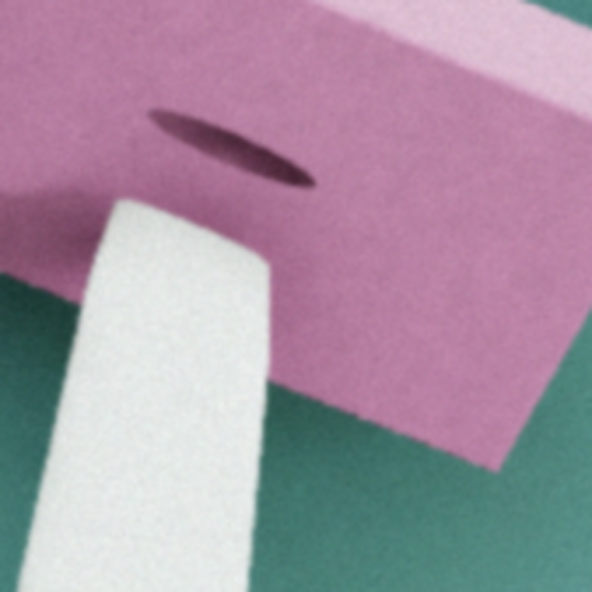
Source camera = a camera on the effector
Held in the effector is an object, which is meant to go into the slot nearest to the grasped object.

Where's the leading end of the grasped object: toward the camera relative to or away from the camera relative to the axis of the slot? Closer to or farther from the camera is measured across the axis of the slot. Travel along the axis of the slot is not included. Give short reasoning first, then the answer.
Leading end at [193, 228], slot at [231, 148]
Gap along the axis ≈ 6.6 mm
Pushed straight in, it lands at [197, 200]
Its miss has a component of 55.8 px away from the camera
Scale that way ≈ 9.05 px/mm
Offset = 55.8 / 9.05 = 6.2 mm
Final answer: Away

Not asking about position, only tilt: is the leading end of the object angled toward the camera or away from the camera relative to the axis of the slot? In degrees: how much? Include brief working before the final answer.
If it were straight, the object would be seen about 25° from end-on
It's seen about 24° from end-on
Its rear end leans 25 - 24 = 1° toward the camera, so its leading end points away from the camera
Final answer: Away, 1 deg
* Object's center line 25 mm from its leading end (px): [176, 340]
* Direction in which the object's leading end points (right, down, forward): [0.07, -0.44, 0.89]
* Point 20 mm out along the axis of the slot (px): [220, 234]
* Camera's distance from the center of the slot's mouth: 23.6 cm
